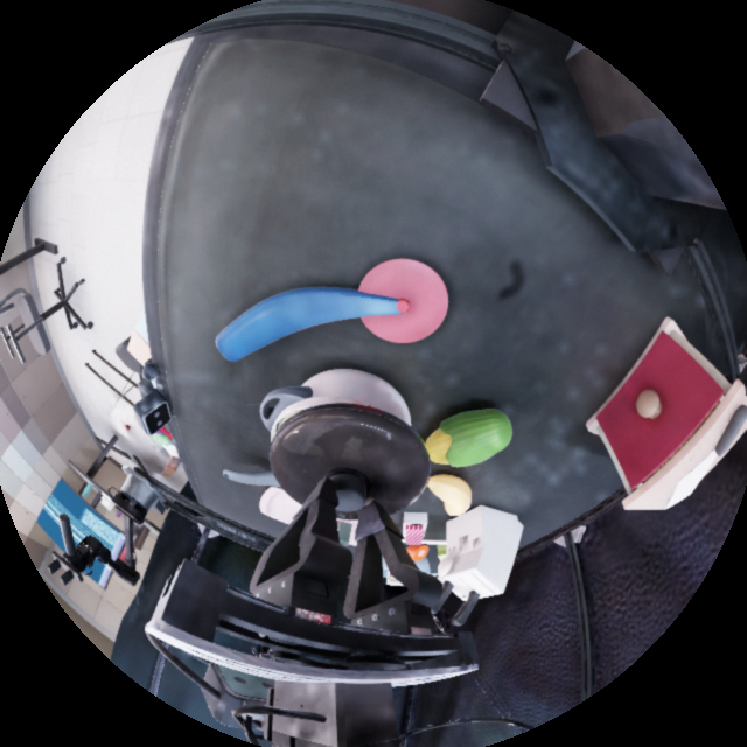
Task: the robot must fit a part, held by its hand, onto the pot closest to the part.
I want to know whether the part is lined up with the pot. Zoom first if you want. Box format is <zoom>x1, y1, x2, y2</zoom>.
<zoom>160, 270, 480, 590</zoom>
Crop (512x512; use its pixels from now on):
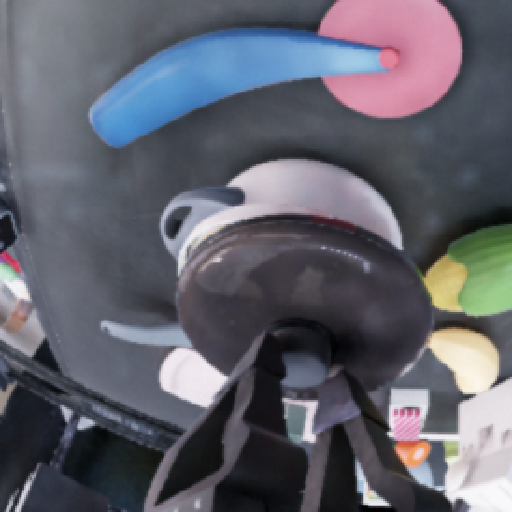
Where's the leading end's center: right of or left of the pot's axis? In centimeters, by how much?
Right, 0.80 cm
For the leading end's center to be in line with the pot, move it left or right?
Left
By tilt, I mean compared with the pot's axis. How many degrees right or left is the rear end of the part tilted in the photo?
3° right.
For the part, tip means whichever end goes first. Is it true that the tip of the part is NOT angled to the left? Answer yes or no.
no
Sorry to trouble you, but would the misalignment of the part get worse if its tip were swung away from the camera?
Yes
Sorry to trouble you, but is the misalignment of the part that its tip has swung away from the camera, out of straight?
Yes
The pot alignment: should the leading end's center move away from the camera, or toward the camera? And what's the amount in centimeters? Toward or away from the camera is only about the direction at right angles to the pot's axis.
Away, 1.38 cm
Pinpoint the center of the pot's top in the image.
(288, 305)
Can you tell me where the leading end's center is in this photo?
(303, 319)
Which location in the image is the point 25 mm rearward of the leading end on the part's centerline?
(297, 362)
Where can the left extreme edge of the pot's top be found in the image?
(176, 274)
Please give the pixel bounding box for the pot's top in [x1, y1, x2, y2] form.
[177, 218, 408, 361]
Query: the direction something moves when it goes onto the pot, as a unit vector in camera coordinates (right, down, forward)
[0.12, -0.59, 0.80]
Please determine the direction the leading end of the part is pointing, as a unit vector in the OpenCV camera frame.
[0.03, -0.45, 0.89]
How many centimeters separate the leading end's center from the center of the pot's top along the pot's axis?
1.47 cm
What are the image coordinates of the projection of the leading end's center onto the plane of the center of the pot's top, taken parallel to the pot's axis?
(308, 293)
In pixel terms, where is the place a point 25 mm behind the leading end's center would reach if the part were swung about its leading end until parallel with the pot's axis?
(292, 367)
